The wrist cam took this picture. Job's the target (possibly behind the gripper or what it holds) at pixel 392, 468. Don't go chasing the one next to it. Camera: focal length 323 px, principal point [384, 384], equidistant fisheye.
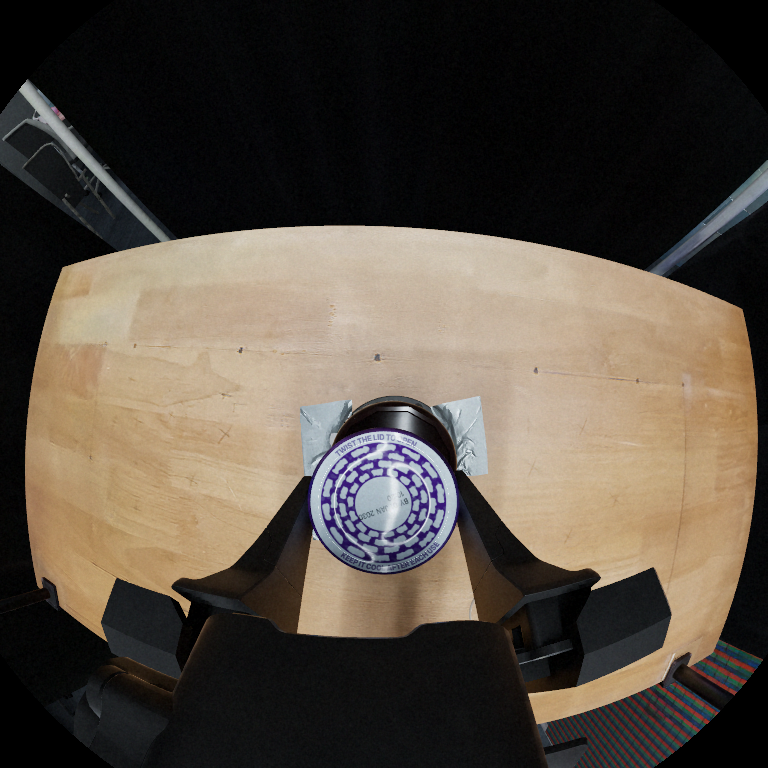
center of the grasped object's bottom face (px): [383, 500]
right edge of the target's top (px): [455, 467]
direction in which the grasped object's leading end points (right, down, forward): [0.03, 0.19, 0.98]
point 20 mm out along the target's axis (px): [391, 473]
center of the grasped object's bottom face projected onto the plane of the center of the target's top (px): [384, 498]
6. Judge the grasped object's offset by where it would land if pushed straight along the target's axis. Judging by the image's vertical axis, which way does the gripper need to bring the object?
Up
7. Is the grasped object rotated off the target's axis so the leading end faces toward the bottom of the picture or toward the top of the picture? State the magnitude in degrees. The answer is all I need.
down, 1°
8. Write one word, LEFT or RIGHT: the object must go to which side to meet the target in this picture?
RIGHT
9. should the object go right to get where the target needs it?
yes
